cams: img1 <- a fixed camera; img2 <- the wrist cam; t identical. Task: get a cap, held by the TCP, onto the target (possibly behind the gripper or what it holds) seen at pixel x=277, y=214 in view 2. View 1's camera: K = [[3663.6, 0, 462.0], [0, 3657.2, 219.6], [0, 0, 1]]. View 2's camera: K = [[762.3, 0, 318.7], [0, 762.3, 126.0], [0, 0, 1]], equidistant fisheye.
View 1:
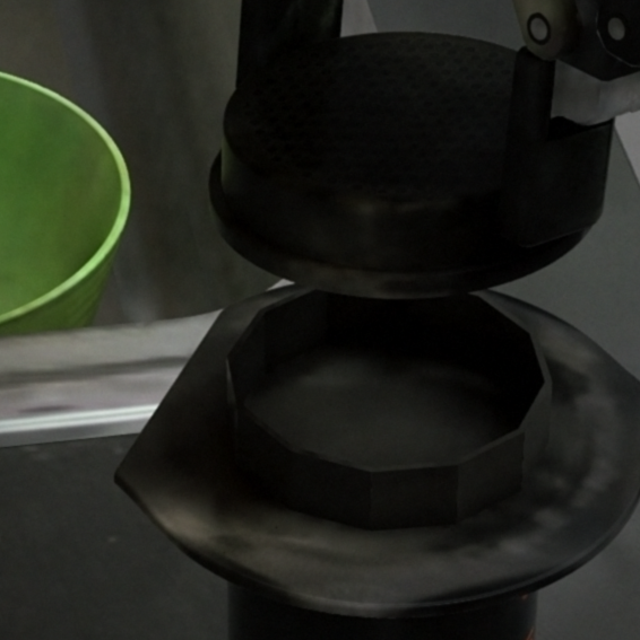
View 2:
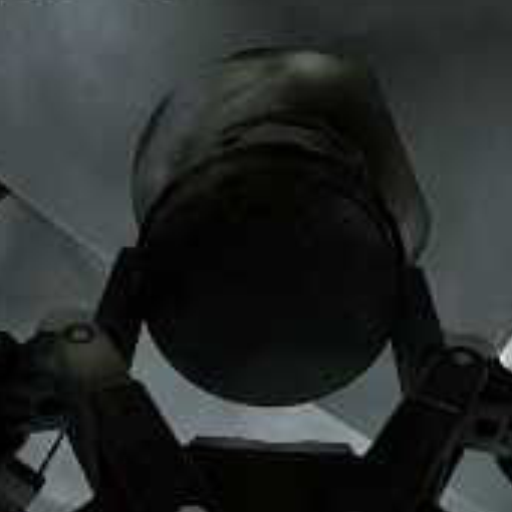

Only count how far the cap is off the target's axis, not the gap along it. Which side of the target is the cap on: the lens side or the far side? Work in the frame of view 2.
the far side
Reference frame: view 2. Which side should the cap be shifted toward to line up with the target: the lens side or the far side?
the lens side
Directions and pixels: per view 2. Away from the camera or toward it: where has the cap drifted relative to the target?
Away from it
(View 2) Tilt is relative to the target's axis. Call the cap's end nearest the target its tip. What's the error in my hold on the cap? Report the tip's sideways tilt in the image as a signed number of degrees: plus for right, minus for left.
-5°
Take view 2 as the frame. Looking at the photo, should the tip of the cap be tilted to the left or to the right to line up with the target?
To the right.
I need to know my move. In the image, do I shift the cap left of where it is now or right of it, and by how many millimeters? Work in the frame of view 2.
Left of it, 1 mm
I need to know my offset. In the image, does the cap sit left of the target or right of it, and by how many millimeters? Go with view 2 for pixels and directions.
Right of it, 1 mm
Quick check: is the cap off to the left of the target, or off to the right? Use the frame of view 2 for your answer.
It's off to the right.
